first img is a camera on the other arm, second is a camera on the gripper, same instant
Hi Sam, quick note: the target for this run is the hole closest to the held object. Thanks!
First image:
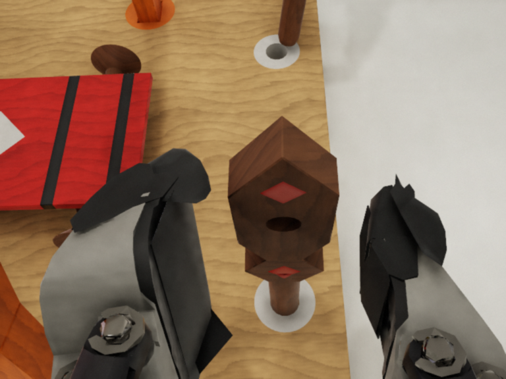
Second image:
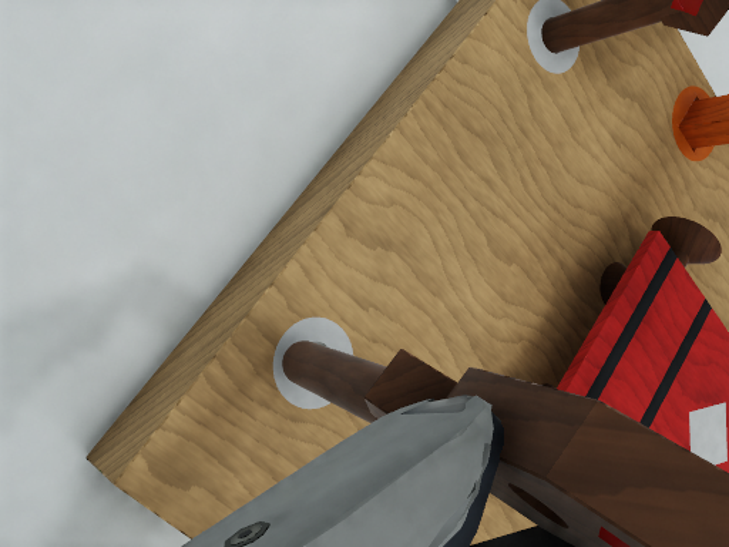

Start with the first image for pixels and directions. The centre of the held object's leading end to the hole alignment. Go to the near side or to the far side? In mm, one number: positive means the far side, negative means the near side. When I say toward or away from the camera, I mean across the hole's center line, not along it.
-3
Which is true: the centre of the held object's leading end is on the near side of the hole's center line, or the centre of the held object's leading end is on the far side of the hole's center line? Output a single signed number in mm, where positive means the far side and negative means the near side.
3
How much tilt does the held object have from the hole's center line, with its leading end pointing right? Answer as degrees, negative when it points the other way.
-8
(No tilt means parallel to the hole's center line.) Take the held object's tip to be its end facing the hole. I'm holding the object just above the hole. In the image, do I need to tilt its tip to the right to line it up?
Yes
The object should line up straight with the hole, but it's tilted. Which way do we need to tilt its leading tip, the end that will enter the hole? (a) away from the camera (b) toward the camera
a
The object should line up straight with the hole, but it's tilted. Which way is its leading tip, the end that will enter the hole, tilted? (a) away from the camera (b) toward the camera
b
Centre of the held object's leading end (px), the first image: (287, 41)
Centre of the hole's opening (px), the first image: (276, 51)
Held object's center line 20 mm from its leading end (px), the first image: (293, 7)
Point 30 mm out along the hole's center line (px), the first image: (275, 5)
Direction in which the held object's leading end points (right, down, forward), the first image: [-0.08, 0.58, 0.81]
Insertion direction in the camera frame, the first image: [0.06, 0.48, 0.88]
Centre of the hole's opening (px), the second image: (314, 363)
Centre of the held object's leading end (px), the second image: (298, 360)
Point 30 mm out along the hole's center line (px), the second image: (378, 378)
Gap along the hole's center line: 3 mm
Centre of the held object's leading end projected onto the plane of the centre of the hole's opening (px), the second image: (292, 359)
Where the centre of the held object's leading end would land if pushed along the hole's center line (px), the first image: (287, 46)
